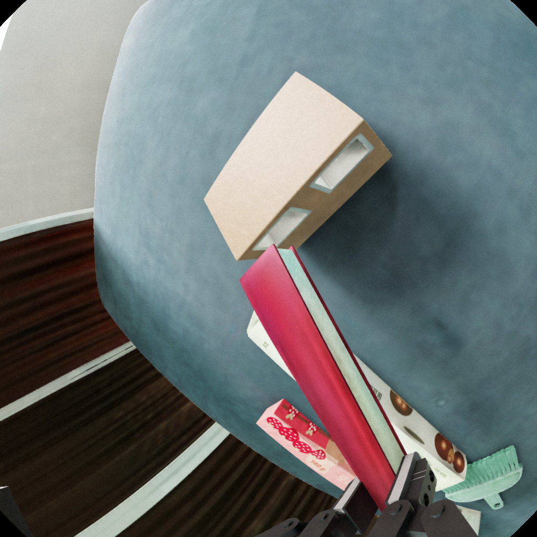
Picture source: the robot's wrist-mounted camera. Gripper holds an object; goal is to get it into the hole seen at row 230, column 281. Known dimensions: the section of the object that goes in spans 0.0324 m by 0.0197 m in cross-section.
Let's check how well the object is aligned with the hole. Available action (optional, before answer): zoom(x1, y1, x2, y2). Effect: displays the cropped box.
zoom(110, 150, 420, 460)
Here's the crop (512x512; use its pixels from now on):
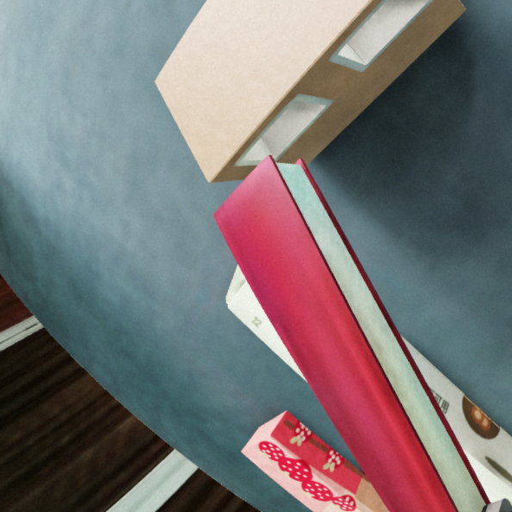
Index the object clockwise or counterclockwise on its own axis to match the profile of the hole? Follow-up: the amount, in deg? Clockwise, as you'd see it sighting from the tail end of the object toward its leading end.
3° counterclockwise
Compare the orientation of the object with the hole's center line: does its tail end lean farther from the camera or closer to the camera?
closer
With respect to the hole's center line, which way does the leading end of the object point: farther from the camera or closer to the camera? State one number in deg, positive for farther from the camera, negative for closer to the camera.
5
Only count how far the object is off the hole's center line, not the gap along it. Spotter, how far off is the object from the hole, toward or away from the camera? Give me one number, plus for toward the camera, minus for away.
+14.5 mm
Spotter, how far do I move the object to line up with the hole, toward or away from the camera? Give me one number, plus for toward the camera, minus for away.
-14.5 mm
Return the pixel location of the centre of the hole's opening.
(283, 132)
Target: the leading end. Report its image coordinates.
(256, 186)
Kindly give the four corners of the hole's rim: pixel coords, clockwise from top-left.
(294, 100), (326, 105), (274, 159), (240, 160)
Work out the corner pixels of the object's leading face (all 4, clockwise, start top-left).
(266, 153), (302, 157), (248, 213), (211, 215)
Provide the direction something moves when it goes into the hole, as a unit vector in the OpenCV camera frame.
[-0.49, -0.81, 0.33]
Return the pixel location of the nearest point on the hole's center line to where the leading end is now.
(308, 170)
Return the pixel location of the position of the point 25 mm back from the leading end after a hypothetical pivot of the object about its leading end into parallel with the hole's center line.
(293, 248)
